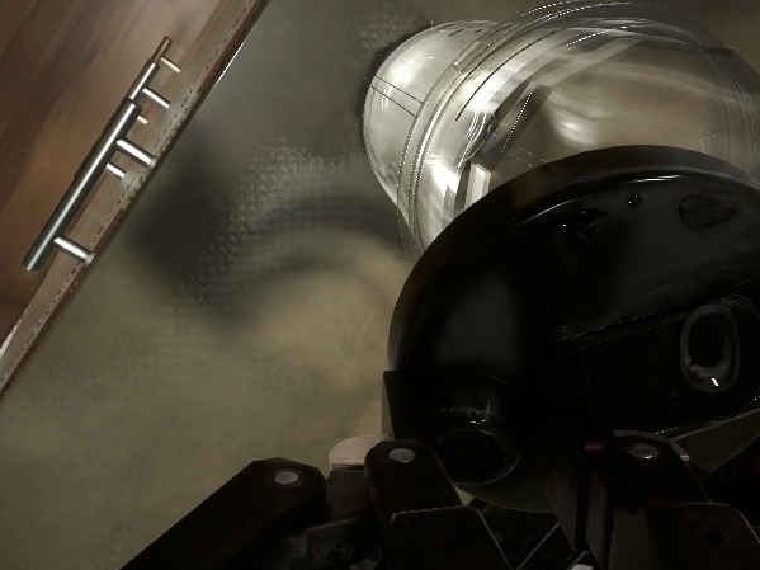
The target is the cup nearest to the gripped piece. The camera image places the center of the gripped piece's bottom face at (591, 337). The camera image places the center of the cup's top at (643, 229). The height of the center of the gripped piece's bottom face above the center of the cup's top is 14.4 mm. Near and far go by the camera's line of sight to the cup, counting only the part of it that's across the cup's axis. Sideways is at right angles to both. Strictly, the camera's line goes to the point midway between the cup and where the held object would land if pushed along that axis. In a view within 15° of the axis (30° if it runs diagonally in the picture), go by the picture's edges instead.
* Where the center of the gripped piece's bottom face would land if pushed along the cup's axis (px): (565, 313)

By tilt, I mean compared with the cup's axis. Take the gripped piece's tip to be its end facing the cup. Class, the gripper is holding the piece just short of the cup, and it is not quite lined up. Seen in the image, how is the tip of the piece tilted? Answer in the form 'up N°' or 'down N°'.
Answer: up 13°

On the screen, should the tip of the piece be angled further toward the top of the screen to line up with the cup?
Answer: No

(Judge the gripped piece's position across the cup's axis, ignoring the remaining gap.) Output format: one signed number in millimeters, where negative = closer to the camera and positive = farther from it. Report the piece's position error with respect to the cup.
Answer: -2.2

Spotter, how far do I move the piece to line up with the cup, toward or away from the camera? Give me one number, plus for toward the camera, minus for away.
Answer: -2.2 mm

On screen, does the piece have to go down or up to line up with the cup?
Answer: Up
